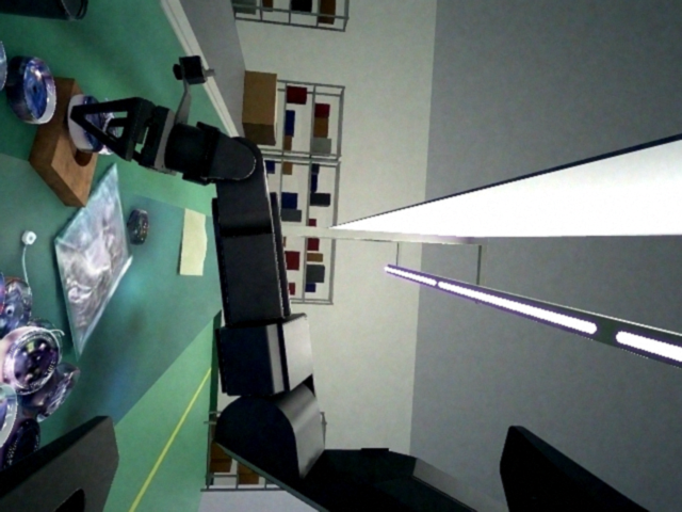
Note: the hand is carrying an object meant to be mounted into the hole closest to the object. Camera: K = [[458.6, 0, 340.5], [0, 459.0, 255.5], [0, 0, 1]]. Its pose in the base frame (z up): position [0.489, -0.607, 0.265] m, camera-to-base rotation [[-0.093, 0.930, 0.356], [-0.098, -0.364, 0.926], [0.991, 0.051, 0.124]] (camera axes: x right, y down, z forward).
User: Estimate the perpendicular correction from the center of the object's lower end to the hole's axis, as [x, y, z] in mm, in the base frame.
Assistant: [17.8, 13.9, 0.0]
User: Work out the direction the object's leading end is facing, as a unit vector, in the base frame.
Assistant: [0.06, -0.02, -1.00]
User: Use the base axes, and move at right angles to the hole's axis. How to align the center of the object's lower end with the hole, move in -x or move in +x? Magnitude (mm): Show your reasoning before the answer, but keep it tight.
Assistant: Move down in the image ≈ 15.7 mm, along [0.99, -0.14, 0.00]
Move away from the camera ≈ 16.3 mm, along [0.14, 0.99, 0.00]
x: 15.7 × 0.99 + 16.3 × 0.14 = 17.8 mm
Answer: +x, 17.8 mm
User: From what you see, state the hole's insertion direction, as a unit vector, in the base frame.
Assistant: [0.00, 0.00, -1.00]
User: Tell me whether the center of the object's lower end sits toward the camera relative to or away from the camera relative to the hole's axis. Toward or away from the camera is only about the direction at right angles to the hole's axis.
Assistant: toward
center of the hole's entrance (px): (82, 138)
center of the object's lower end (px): (80, 123)
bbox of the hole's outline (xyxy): [68, 108, 93, 166]
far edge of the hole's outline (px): (93, 138)
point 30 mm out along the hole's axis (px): (108, 140)
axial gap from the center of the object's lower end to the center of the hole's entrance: 5.3 mm
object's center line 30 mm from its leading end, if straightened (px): (107, 126)
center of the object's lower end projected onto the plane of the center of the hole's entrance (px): (75, 123)
